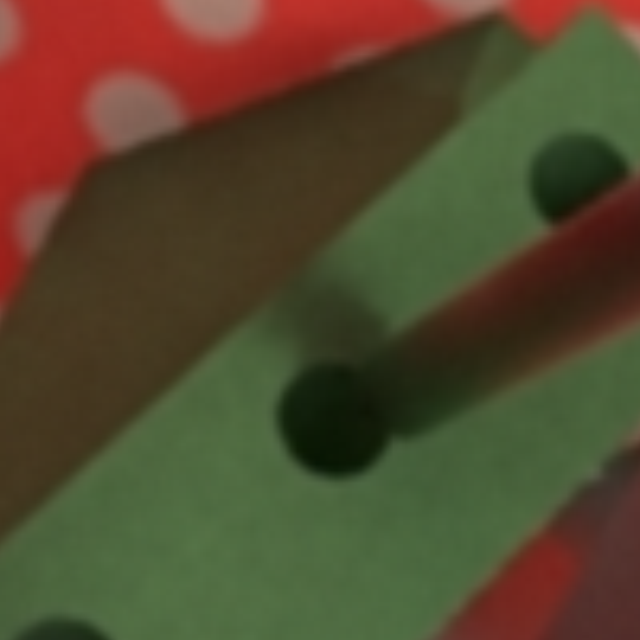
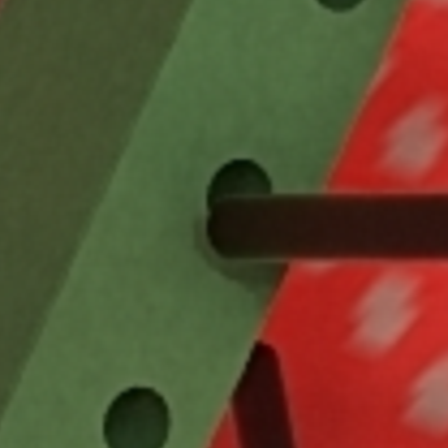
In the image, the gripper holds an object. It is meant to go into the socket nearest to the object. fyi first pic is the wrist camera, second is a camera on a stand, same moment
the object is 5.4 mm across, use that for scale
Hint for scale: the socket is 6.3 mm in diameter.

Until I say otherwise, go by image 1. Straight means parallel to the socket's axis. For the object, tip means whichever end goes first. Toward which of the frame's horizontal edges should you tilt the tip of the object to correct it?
Toward the bottom edge
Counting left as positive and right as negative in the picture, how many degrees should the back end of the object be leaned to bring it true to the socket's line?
-3.5°
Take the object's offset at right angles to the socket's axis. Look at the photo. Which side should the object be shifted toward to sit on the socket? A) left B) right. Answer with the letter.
A
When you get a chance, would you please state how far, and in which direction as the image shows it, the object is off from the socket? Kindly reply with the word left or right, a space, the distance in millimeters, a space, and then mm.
right 2.9 mm
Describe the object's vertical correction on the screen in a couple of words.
Move it down
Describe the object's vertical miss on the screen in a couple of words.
Too far up
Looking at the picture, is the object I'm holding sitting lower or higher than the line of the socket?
higher
